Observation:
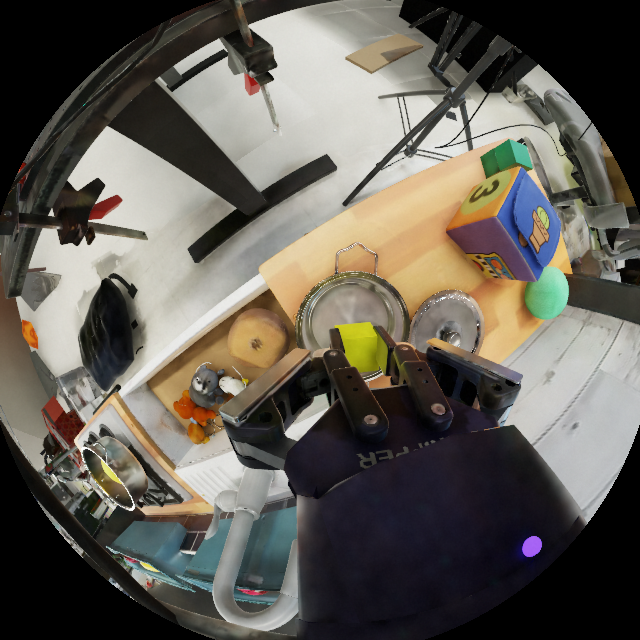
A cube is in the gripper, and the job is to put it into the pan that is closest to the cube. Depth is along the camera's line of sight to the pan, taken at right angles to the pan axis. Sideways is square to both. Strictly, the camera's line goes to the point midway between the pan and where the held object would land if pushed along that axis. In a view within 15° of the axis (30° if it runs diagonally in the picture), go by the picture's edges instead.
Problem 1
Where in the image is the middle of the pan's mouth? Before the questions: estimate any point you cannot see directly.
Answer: (354, 330)
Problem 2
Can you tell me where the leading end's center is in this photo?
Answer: (353, 339)
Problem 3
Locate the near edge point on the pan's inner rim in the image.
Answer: (328, 279)
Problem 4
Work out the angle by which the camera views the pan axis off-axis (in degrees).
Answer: 16
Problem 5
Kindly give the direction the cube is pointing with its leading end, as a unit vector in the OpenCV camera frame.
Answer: [-0.04, -0.36, 0.93]
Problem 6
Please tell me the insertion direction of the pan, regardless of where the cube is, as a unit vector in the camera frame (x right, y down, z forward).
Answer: [0.02, -0.19, 0.98]
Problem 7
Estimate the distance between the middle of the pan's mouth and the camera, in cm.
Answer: 19.7 cm
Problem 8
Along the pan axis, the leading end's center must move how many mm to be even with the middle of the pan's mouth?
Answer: Hard to tell from this far: about 7 to 28 mm. A closer look would settle it.
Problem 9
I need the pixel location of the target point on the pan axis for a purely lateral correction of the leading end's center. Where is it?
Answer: (355, 333)
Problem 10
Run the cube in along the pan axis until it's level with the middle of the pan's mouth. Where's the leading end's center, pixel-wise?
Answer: (351, 336)
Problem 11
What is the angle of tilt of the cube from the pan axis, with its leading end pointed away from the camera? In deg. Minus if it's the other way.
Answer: -10
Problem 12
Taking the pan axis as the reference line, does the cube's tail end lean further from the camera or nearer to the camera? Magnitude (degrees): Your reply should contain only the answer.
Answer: 10° further
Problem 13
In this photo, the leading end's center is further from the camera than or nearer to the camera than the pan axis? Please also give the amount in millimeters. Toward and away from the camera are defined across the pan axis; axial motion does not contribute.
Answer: 3.5 mm further
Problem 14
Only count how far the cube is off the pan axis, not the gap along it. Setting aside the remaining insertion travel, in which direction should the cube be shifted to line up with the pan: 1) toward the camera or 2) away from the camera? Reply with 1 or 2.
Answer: 1
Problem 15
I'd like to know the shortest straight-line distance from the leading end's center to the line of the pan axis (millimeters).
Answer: 5.5
